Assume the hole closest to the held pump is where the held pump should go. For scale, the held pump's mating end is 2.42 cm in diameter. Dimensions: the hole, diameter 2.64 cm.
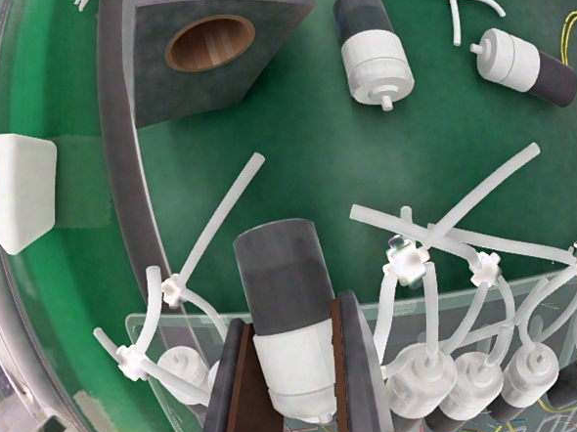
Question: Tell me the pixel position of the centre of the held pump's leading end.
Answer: (271, 227)
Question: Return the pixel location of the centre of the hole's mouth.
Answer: (210, 45)
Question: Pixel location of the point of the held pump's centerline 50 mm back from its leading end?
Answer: (316, 389)
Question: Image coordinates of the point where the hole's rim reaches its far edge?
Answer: (216, 64)
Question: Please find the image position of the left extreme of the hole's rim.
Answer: (171, 60)
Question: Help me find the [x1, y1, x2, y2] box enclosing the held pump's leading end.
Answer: [235, 213, 307, 239]
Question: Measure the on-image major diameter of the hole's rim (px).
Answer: 83 px
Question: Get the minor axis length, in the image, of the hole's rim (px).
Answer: 44 px
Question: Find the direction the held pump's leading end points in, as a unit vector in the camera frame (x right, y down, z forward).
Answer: [-0.27, -0.95, 0.17]
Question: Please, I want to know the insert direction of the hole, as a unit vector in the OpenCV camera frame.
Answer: [-0.34, -0.93, -0.15]
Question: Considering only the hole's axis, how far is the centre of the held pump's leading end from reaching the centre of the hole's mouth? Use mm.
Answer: 62.8 mm
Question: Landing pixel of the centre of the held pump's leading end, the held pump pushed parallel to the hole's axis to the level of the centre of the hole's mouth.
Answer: (209, 49)
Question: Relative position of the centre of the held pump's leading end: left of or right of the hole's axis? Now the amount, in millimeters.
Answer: left, 0.8 mm
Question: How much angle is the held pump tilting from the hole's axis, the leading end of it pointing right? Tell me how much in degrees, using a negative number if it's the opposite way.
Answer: 6
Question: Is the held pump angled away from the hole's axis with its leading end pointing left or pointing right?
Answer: right
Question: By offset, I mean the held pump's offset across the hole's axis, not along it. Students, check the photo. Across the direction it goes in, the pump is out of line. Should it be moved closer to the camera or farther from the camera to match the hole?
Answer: Closer
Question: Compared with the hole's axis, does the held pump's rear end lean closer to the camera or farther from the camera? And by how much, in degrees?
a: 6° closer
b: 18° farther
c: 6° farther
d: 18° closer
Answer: d
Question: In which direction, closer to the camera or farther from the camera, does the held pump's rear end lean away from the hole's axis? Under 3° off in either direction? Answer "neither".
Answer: closer
